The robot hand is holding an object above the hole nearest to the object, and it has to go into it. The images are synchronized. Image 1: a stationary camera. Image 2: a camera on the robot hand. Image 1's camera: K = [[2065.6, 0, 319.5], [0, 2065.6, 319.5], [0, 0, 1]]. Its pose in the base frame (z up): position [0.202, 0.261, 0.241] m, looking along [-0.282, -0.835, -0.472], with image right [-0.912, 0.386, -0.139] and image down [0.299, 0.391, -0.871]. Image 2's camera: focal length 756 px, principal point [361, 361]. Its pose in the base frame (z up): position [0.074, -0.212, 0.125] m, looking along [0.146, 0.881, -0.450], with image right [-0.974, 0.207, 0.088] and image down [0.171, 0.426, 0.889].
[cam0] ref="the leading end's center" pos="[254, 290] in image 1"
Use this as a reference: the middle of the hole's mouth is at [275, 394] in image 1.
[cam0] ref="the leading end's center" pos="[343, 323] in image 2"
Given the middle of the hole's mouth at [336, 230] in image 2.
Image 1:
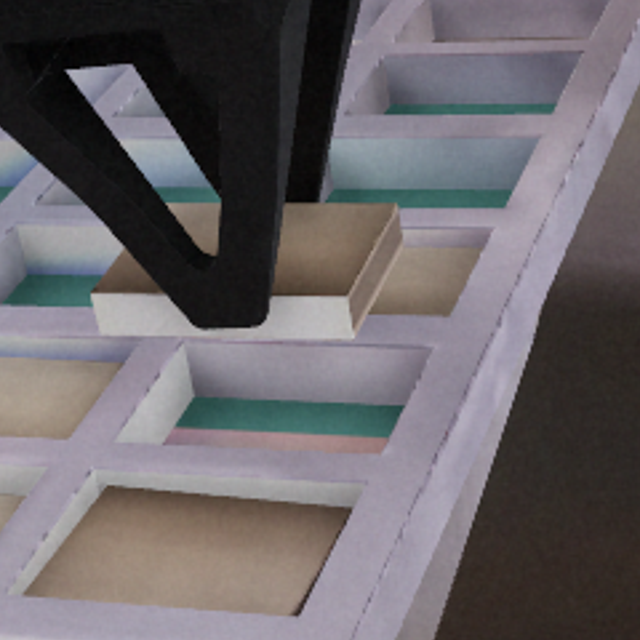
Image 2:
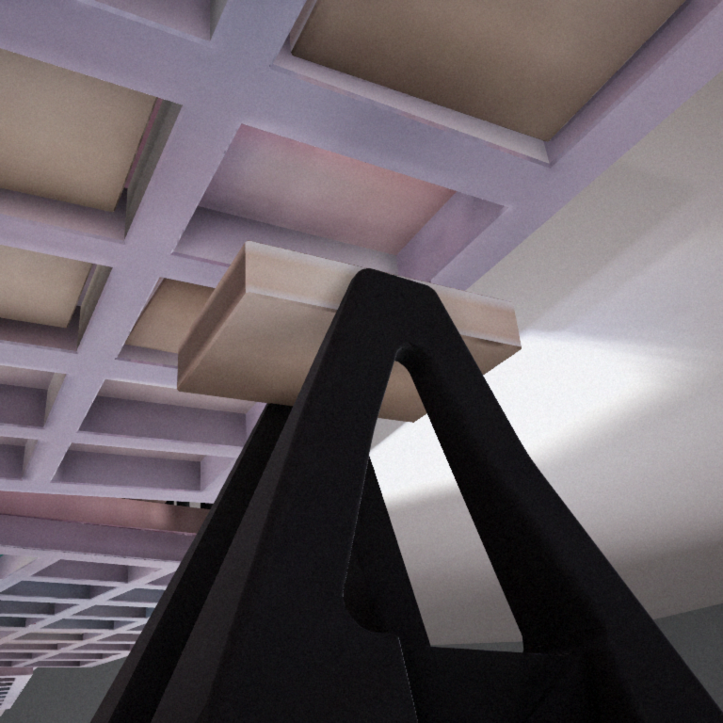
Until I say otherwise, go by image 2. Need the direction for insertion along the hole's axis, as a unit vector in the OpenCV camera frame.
[-0.09, -0.89, 0.45]
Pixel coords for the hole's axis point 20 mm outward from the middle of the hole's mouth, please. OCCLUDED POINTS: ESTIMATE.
[344, 314]
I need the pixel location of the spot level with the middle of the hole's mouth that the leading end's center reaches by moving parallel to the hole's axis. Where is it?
[334, 224]
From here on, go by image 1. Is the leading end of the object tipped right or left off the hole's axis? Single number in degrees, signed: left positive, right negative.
-1
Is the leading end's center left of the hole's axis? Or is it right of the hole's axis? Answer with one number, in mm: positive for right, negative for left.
-1
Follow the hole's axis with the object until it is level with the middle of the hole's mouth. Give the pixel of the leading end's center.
[272, 389]
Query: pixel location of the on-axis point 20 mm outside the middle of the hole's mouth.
[260, 308]
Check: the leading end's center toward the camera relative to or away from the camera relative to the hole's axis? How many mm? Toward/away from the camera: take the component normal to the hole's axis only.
away, 2 mm
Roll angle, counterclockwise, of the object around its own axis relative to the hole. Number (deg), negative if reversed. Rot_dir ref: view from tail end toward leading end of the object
+1
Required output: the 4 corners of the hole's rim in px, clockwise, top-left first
[182, 340], [434, 348], [380, 455], [110, 441]
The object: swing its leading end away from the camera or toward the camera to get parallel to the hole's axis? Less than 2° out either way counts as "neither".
neither
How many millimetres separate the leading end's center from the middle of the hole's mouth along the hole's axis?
23 mm
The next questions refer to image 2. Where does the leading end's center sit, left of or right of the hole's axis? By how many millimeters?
0 mm
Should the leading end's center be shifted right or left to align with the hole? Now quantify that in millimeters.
0 mm
